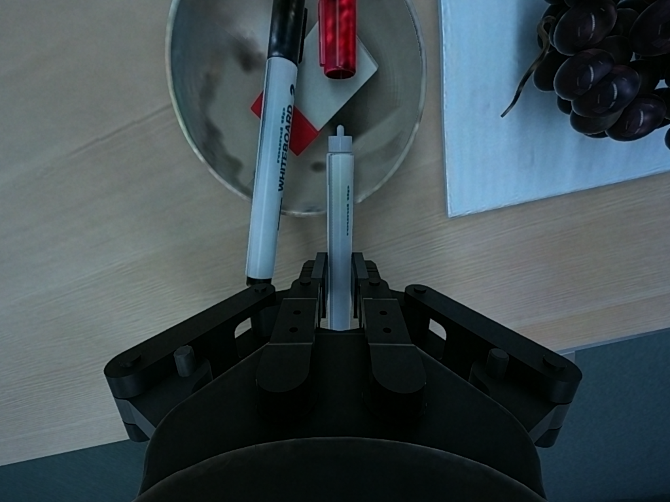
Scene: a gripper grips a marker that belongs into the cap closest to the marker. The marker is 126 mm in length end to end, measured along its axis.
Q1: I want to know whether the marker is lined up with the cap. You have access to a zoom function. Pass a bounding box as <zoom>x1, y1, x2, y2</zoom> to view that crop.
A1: <zoom>250, 0, 450, 200</zoom>
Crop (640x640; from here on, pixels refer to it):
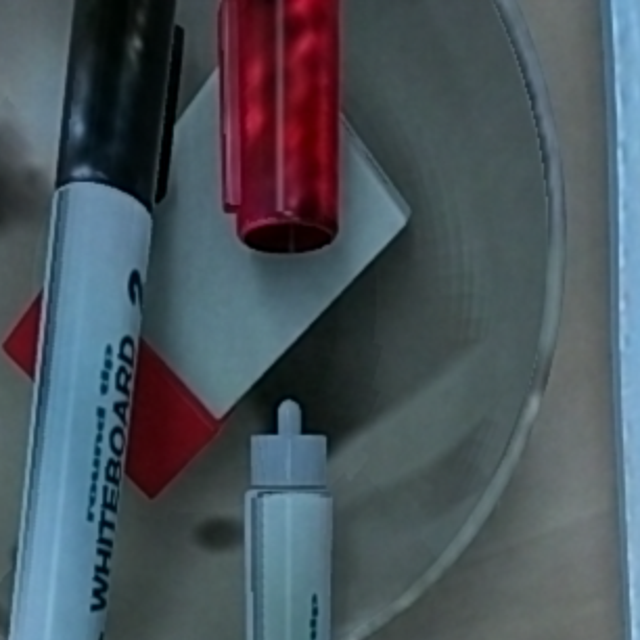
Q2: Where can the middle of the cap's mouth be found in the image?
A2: [287, 239]
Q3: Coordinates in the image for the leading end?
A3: [289, 400]
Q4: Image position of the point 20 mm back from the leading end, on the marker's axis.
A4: [288, 539]
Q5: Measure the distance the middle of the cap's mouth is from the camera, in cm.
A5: 15.0 cm
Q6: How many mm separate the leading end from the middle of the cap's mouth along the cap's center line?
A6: 21.7 mm
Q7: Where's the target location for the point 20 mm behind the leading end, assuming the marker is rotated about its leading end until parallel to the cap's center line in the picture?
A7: [290, 539]
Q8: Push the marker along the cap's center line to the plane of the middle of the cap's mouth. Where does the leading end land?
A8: [288, 234]
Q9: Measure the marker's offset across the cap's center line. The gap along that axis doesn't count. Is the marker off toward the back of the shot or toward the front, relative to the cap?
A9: Toward the front
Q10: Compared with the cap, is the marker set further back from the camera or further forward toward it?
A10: Further forward
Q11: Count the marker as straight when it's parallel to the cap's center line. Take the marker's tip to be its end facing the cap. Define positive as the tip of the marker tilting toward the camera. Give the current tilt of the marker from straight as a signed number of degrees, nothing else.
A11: 4.0
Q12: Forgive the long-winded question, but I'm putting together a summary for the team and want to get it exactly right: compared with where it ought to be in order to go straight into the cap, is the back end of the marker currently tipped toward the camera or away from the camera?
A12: Away
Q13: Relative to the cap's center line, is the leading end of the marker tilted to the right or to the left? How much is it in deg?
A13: 0.8° right
